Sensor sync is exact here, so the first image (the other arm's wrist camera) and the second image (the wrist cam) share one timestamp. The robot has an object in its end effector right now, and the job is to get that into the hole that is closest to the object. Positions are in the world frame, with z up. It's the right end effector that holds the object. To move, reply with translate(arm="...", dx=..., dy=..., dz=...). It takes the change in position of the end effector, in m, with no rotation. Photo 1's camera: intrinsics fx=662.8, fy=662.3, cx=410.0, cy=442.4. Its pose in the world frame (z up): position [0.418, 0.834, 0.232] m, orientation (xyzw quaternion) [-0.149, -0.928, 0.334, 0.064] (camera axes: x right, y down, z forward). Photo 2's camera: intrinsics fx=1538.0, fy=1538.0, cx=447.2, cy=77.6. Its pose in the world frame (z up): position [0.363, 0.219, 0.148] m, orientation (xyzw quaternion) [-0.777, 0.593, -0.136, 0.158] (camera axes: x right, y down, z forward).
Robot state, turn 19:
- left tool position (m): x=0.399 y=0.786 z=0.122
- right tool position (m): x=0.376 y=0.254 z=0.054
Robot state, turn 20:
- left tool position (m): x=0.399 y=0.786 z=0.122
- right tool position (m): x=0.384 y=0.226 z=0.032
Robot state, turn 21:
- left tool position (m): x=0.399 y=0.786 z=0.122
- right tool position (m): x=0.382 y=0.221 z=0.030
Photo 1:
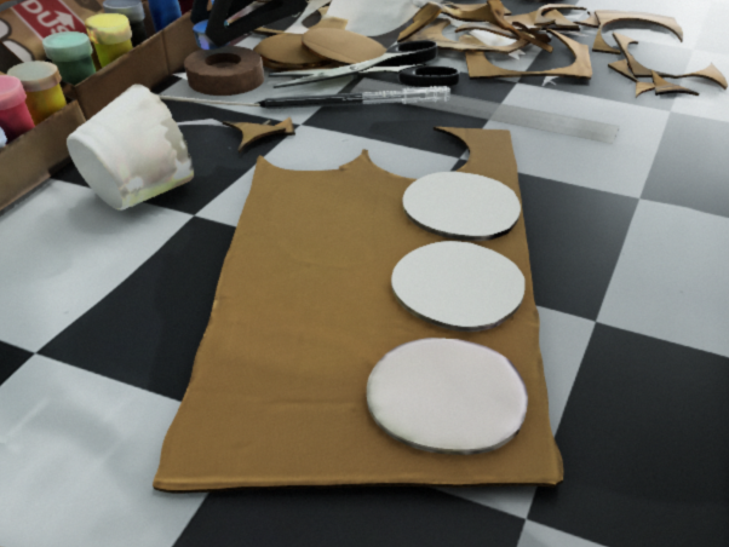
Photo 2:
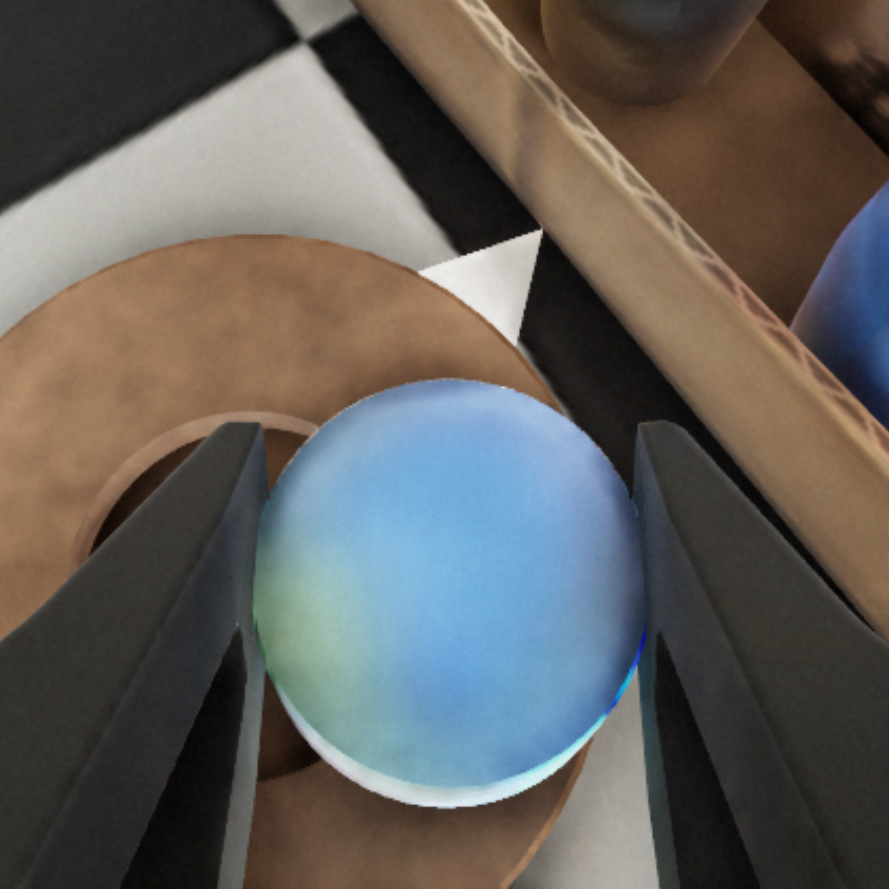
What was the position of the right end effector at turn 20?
x=0.384 y=0.226 z=0.032
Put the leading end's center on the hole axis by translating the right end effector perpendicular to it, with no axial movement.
translate(arm="right", dx=-0.003, dy=0.017, dz=0.000)
